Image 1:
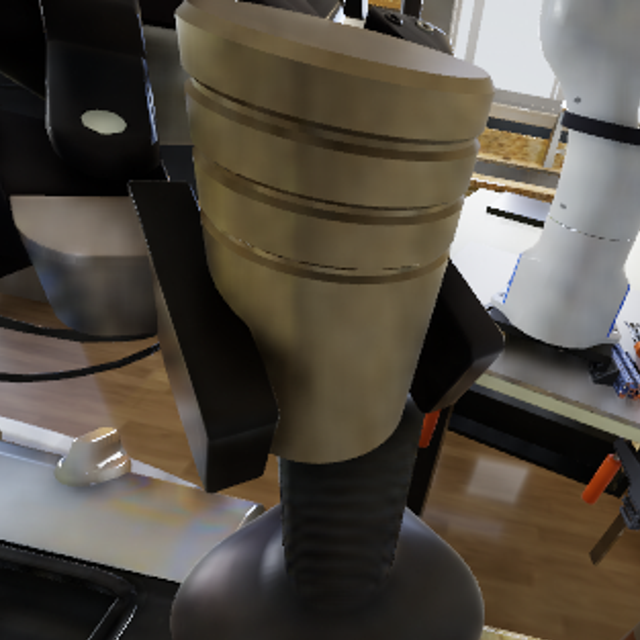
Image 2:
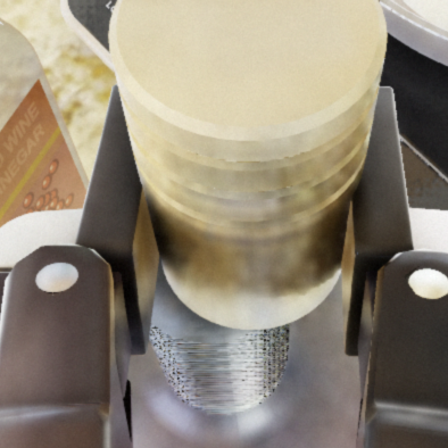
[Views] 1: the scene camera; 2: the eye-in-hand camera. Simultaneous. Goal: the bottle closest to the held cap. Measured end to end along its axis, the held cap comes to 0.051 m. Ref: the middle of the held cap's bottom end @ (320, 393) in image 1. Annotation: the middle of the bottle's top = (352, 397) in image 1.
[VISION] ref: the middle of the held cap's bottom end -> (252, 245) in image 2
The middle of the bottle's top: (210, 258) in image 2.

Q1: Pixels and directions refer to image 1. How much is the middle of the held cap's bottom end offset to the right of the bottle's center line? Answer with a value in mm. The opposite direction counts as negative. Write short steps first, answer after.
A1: Lower end at (320, 393), bottle at (352, 397)
Gap along the axis ≈ 4.1 mm
Pushed straight on, it lands at (319, 410)
Its miss has a component of 32.2 px to the left
Scale that way ≈ 5.42 px/mm
Offset = 32.2 / 5.42 = 5.9 mm
Answer: -5.9
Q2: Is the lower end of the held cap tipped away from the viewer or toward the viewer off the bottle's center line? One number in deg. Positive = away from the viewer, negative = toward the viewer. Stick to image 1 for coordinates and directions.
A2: 5
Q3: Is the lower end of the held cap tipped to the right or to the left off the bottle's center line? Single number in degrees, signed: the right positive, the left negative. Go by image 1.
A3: -3
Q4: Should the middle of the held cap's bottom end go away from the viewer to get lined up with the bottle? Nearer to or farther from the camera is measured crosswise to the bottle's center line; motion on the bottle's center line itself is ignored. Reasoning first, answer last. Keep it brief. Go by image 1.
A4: Image 1: lower end at (320, 393), bottle at (352, 397)
Image 2: lower end at (252, 245), bottle at (210, 258)
Let g be the gap along the axis, d the offset away from image 1's camera, and s the offset to the right in image 1
s ≈ -5.9 mm
In image 1 it looks 0.2 mm out along the axis: 0.76 g + 0.65 d + 0.03 s = 0.2
In image 2 it looks 1.0 mm out along the axis: 0.39 g - 0.72 d + 0.58 s = 1.0
Solving: g = 3.9 mm, d = -4.0 mm
Answer: yes
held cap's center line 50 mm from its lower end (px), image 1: (349, 49)
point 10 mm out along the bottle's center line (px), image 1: (356, 354)
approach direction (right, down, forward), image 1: [-0.15, 0.80, 0.58]
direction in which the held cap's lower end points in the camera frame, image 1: [-0.21, 0.74, 0.64]
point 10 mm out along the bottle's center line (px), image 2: (206, 234)
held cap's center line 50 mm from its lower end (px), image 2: (248, 28)
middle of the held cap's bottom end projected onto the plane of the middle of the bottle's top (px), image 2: (253, 255)
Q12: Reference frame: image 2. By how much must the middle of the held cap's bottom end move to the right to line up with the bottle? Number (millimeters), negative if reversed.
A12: -7.2
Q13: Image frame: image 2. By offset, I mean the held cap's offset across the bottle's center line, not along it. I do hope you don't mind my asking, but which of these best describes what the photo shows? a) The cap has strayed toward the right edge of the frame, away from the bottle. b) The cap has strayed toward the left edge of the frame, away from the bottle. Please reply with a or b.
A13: a
